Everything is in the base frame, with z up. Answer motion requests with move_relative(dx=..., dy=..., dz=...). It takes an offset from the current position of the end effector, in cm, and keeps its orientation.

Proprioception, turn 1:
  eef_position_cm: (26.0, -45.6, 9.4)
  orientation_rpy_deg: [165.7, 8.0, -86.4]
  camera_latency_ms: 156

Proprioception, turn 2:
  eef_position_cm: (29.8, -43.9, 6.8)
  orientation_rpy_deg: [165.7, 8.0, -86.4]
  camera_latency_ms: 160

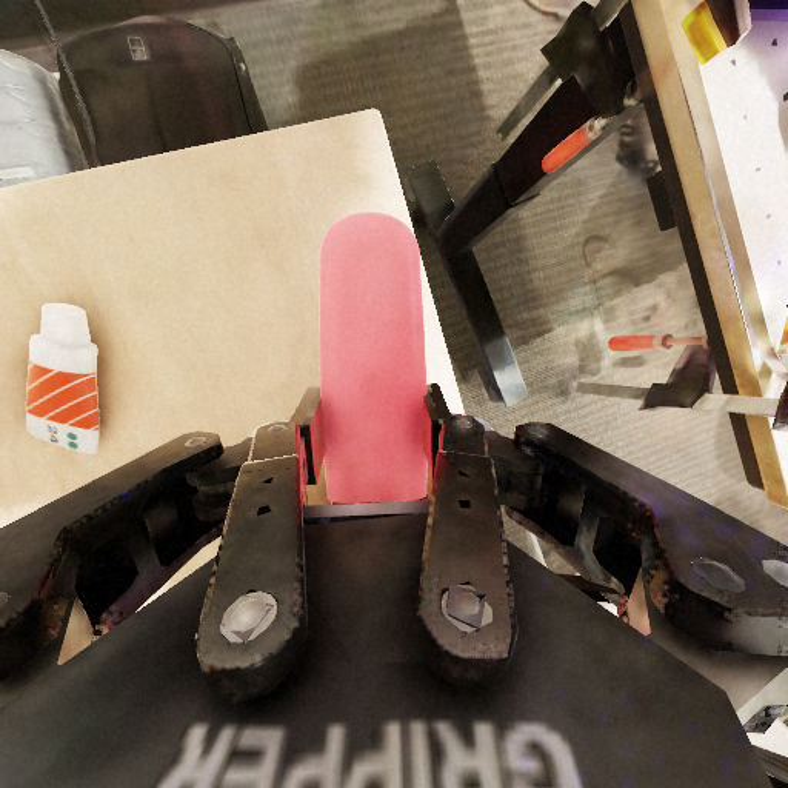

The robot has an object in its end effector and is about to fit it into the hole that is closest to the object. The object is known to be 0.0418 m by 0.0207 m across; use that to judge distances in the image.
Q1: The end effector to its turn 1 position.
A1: move_relative(dx=-3.8, dy=-1.7, dz=2.6)
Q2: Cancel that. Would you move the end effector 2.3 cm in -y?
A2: move_relative(dx=0.0, dy=-2.3, dz=0.0)
